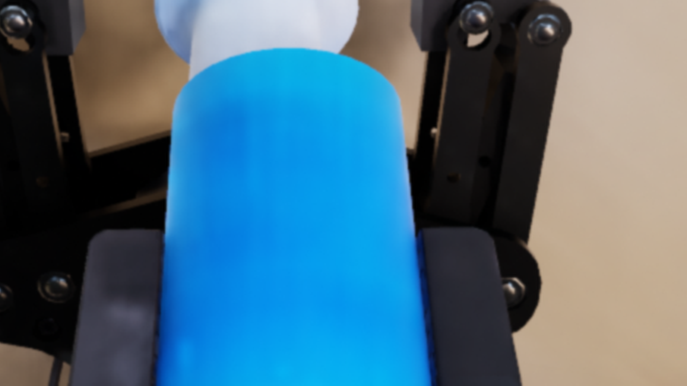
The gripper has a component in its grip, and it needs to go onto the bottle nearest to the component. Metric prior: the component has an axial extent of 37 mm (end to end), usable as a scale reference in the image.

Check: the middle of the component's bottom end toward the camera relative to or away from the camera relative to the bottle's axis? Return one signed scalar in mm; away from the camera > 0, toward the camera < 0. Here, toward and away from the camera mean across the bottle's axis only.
-0.2

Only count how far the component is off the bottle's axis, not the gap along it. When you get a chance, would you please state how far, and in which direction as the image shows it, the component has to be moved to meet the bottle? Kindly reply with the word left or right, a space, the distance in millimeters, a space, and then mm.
left 3.5 mm

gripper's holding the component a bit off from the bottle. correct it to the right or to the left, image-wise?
to the left

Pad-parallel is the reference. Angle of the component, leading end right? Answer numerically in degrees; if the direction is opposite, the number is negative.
0

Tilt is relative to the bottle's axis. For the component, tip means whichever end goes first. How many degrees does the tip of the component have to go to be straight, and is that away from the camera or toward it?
10°, away from the camera

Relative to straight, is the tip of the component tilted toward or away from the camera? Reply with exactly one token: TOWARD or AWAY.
TOWARD
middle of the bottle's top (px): (256, 102)
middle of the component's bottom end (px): (287, 118)
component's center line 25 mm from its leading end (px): (291, 329)
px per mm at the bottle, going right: 8.6
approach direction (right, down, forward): [-0.01, -0.67, 0.74]
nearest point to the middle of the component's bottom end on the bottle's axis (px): (256, 120)
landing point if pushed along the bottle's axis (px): (286, 100)
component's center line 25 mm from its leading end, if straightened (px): (292, 306)
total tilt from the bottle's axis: 10 degrees
